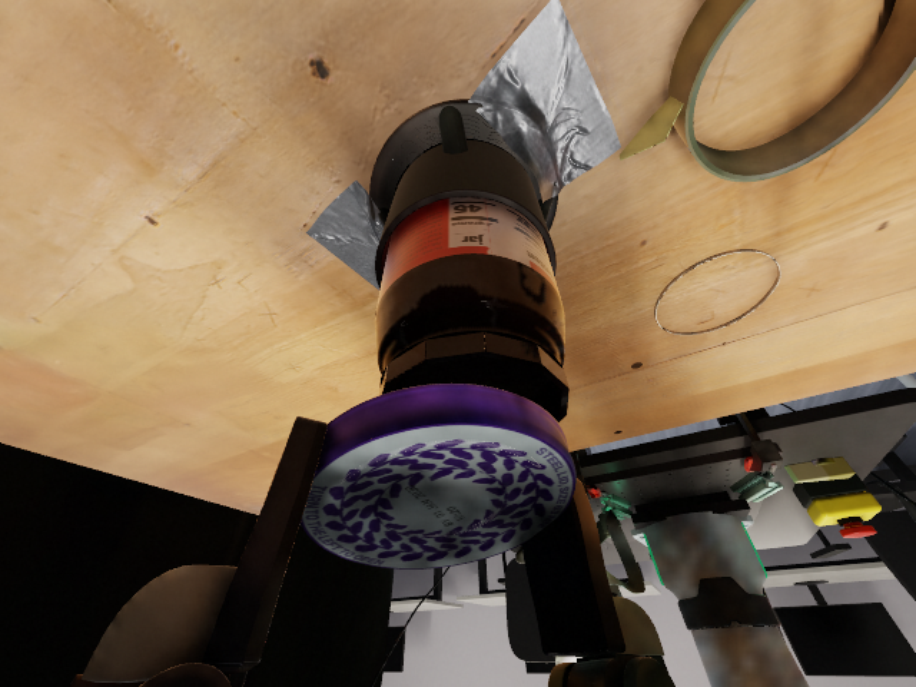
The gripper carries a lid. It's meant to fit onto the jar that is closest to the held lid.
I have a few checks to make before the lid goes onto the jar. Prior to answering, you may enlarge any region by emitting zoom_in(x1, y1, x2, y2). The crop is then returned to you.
zoom_in(130, 170, 640, 680)
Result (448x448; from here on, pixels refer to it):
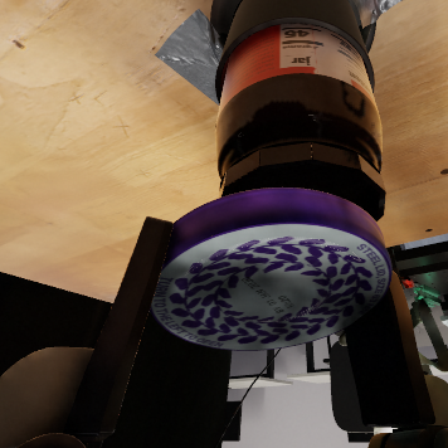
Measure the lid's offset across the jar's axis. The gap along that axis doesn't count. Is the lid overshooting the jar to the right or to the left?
left
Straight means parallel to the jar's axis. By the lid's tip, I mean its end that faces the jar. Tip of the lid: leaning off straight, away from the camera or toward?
Away
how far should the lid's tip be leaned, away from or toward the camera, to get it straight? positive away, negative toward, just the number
-11°
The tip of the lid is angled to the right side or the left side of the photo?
It is angled to the left side.
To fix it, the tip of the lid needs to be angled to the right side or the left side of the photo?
It needs to be angled to the right side.
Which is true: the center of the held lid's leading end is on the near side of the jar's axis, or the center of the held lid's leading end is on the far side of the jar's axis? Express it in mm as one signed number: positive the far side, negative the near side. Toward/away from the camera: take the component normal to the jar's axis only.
-6.5
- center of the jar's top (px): (301, 213)
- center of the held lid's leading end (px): (272, 269)
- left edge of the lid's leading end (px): (154, 282)
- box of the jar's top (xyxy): [217, 159, 386, 249]
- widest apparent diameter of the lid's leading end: 235 px
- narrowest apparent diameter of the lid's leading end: 135 px
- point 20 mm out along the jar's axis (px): (304, 269)
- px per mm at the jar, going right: 2.8
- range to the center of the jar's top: 11.0 cm
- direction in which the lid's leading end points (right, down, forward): [-0.12, -0.60, 0.79]
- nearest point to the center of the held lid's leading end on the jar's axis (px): (304, 276)
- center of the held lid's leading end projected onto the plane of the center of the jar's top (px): (273, 204)
